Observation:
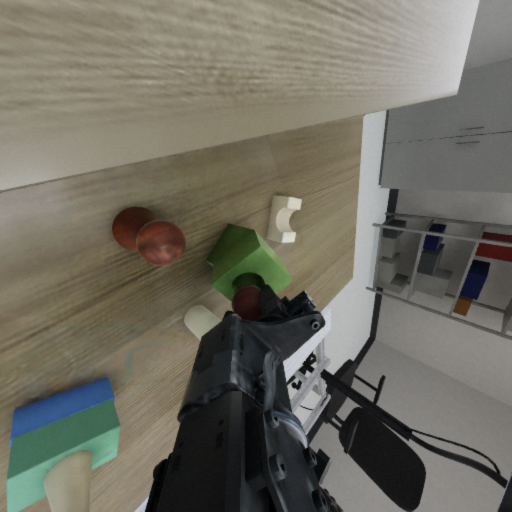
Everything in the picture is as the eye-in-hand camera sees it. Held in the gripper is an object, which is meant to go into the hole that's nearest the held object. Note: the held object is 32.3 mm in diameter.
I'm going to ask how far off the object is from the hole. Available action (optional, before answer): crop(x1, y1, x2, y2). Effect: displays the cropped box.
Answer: crop(190, 240, 290, 340)
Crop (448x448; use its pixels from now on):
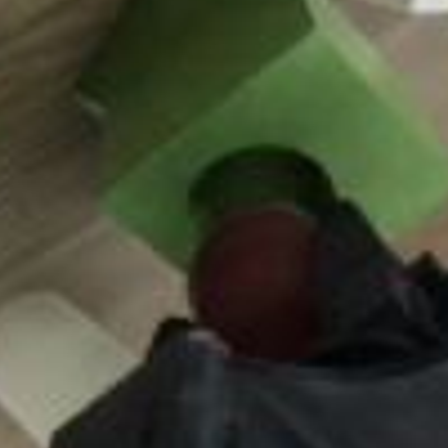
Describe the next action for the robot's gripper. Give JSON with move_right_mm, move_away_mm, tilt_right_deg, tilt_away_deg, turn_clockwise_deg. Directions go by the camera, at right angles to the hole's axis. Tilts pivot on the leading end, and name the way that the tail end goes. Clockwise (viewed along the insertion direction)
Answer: {"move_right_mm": 2.7, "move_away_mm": -3.0, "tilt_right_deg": -7, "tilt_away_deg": -6, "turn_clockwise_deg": 0}
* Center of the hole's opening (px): [261, 209]
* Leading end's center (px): [253, 243]
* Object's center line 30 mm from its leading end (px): [289, 352]
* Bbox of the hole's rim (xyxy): [185, 145, 336, 270]
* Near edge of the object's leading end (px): [247, 197]
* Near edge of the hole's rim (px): [251, 146]
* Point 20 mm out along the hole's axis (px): [271, 269]
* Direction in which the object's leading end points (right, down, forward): [-0.25, -0.53, 0.81]
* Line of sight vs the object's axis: 44 degrees
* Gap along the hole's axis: 7.3 mm
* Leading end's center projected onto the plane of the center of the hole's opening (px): [250, 222]
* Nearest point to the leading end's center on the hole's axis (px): [264, 230]
